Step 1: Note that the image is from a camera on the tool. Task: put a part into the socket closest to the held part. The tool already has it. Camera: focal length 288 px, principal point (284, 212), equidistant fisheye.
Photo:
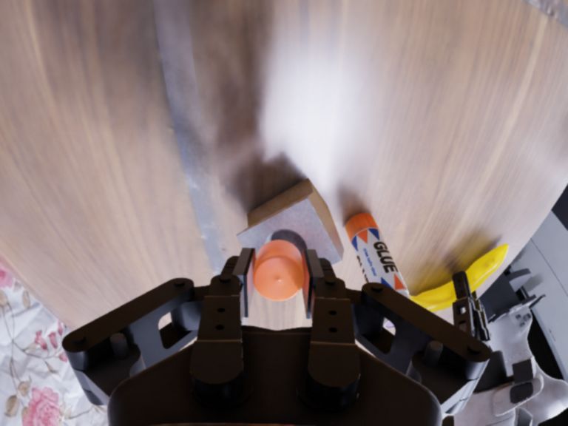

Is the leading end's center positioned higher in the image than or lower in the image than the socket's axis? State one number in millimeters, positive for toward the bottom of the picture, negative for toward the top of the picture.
2.1
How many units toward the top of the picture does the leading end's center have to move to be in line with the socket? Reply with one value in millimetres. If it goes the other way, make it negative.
2.1
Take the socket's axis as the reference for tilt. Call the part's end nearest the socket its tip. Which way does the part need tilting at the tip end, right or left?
Right
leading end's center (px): (279, 261)
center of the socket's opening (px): (285, 250)
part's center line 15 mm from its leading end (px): (278, 271)
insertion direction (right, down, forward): [0.25, -0.20, 0.95]
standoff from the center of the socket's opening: 14.5 mm
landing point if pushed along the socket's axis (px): (285, 253)
